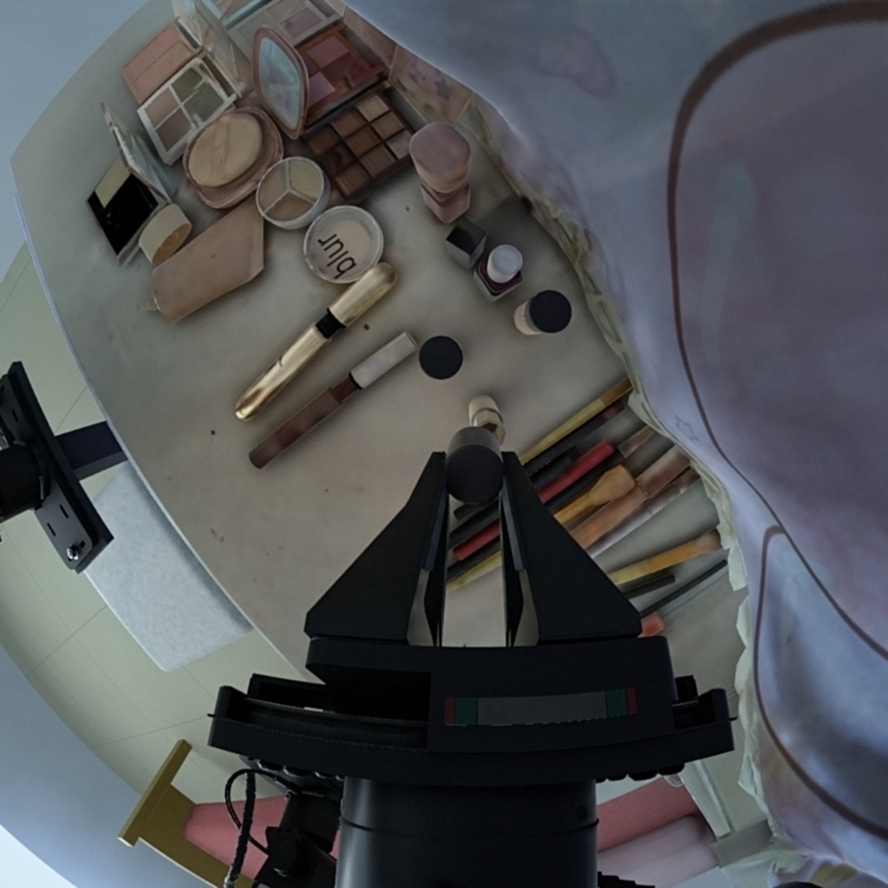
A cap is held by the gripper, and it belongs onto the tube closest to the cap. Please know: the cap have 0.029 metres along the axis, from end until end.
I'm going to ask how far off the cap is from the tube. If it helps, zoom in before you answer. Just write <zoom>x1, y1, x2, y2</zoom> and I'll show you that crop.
<zoom>400, 390, 520, 510</zoom>
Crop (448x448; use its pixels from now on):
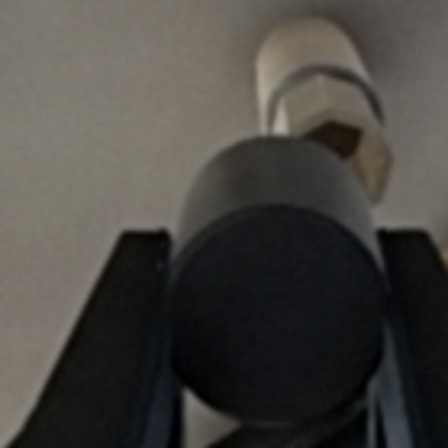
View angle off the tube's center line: 13°
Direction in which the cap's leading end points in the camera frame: [0.07, -0.24, 0.97]
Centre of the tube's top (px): (334, 166)
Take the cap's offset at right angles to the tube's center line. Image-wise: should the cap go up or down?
Down
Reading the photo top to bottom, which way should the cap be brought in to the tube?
Toward the bottom
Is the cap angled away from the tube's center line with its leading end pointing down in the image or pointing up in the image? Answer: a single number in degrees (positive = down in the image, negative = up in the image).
0
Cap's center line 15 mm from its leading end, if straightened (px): (279, 270)
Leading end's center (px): (275, 228)
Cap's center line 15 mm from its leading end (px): (275, 271)
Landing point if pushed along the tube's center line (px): (268, 147)
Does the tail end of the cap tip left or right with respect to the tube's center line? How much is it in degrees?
1° left
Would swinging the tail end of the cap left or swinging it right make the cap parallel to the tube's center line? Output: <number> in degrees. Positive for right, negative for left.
+1
